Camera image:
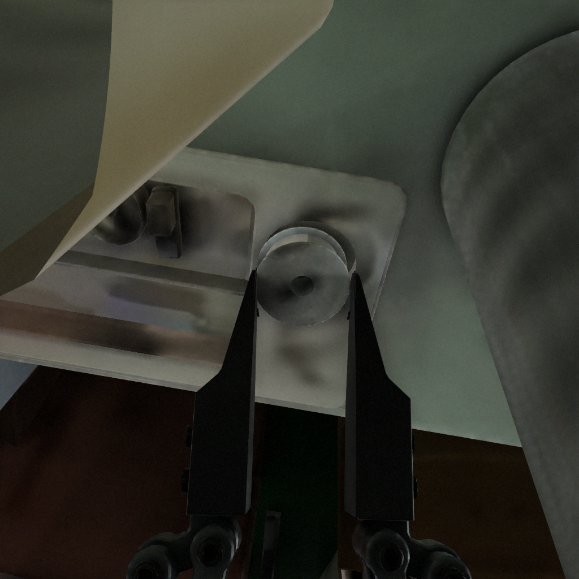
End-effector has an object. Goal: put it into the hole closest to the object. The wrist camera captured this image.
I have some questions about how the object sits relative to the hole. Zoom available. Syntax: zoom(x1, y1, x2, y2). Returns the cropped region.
zoom(170, 170, 390, 390)
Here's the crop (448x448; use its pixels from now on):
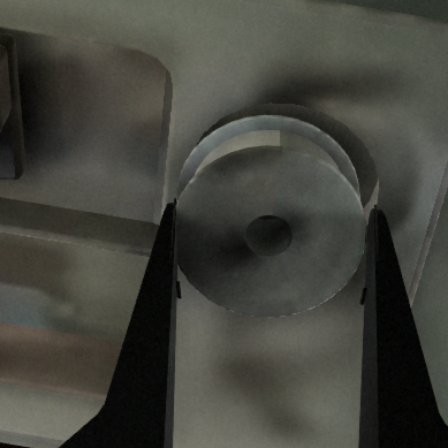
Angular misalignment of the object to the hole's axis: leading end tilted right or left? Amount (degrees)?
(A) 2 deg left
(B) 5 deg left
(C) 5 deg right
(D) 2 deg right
B
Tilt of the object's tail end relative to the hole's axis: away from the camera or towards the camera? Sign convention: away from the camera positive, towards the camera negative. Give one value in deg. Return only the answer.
-8
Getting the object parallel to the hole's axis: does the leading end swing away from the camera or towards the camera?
Towards
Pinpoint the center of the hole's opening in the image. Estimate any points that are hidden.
[281, 187]
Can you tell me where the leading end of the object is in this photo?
[267, 199]
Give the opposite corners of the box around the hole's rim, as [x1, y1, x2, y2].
[185, 103, 378, 263]
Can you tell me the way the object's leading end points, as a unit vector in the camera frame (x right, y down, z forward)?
[0.01, -0.50, 0.86]
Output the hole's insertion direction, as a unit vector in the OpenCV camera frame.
[0.11, -0.60, 0.79]
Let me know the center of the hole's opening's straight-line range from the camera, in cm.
14.7 cm
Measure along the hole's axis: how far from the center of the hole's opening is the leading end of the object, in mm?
4 mm
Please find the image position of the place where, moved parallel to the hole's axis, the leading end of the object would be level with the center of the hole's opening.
[270, 184]
